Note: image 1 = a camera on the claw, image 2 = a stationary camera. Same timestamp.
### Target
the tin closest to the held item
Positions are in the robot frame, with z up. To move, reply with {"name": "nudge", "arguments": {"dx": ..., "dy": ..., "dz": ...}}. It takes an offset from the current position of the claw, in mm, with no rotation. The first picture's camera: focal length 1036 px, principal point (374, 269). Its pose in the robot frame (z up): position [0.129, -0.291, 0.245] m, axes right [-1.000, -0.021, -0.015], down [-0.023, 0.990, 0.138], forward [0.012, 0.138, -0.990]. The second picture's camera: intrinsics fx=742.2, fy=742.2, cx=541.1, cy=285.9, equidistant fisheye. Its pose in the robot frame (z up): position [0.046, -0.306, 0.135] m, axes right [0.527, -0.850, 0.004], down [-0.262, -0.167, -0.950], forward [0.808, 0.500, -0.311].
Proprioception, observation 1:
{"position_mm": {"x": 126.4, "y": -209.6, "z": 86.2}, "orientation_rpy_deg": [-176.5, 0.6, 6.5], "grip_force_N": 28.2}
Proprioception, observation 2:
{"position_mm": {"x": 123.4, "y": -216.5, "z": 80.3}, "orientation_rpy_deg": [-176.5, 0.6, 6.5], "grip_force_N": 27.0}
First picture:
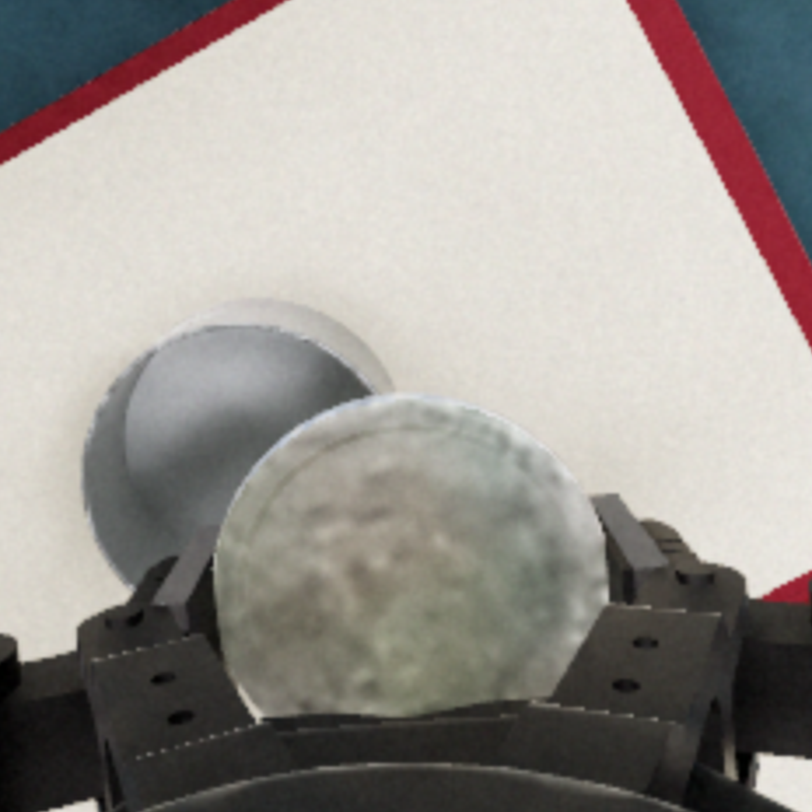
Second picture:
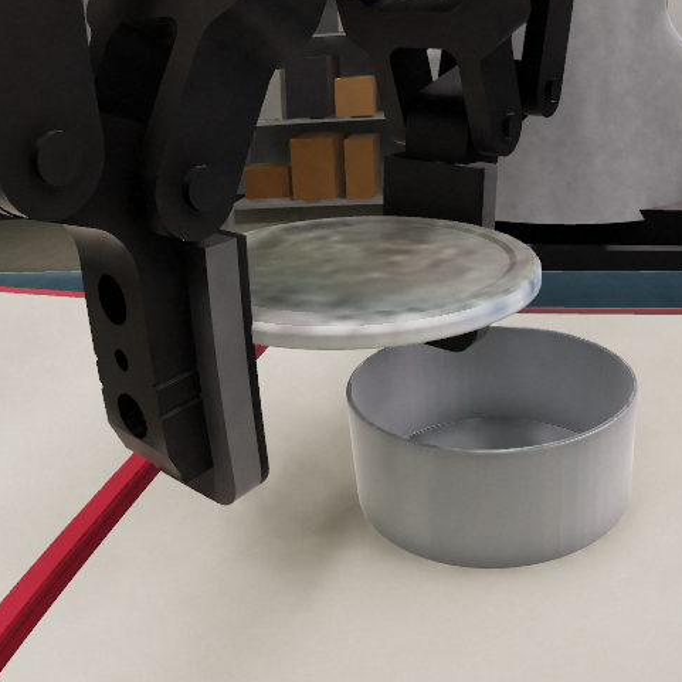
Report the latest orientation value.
[-176.5, 0.6, 6.5]

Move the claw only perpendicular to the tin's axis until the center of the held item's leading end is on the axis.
{"name": "nudge", "arguments": {"dx": 28.6, "dy": -5.2, "dz": 0.0}}

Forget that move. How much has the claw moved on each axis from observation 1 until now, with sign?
{"x": -3.0, "y": -6.9, "z": -5.9}

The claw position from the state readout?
{"x": 123.4, "y": -216.5, "z": 80.3}
